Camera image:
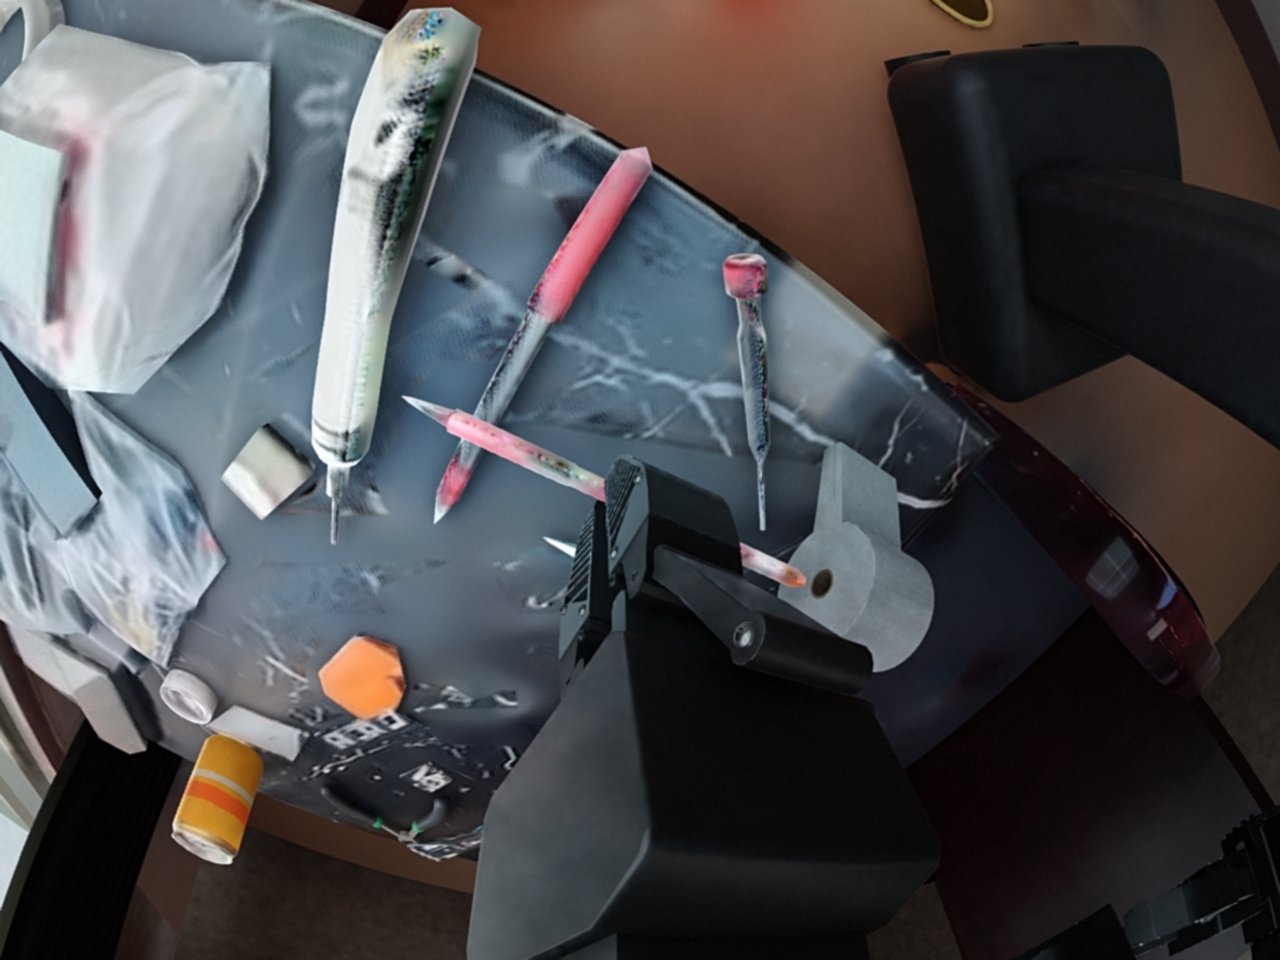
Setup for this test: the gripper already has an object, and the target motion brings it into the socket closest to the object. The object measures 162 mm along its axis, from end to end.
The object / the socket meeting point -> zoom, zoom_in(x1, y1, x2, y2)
zoom_in(760, 540, 860, 640)
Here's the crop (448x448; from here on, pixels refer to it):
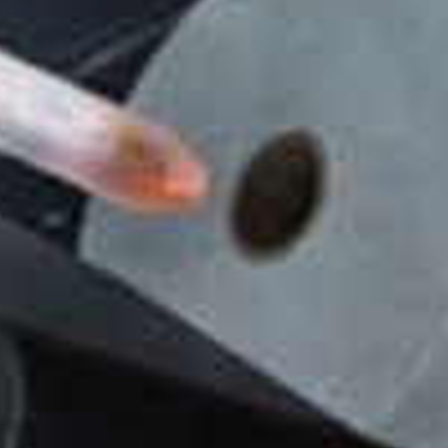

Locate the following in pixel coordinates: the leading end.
[193, 188]

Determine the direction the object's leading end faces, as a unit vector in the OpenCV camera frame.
[0.89, 0.42, 0.17]

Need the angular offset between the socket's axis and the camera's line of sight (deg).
49.0°

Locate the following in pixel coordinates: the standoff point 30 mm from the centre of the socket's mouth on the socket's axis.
[21, 77]

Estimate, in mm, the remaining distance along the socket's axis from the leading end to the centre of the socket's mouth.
6.2 mm

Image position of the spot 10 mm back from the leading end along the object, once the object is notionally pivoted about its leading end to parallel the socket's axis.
[110, 151]

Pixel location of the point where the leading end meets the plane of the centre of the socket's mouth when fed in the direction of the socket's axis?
[242, 211]

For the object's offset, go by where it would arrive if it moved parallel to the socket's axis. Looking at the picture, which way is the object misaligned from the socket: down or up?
Down

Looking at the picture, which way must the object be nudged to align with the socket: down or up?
Up

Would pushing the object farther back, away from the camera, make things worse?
Yes

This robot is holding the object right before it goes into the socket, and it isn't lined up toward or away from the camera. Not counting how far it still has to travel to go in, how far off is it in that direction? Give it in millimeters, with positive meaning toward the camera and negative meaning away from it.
-3.4 mm

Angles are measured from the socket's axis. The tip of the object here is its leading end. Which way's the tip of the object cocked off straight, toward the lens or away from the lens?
Toward

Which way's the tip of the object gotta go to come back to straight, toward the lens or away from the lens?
Away
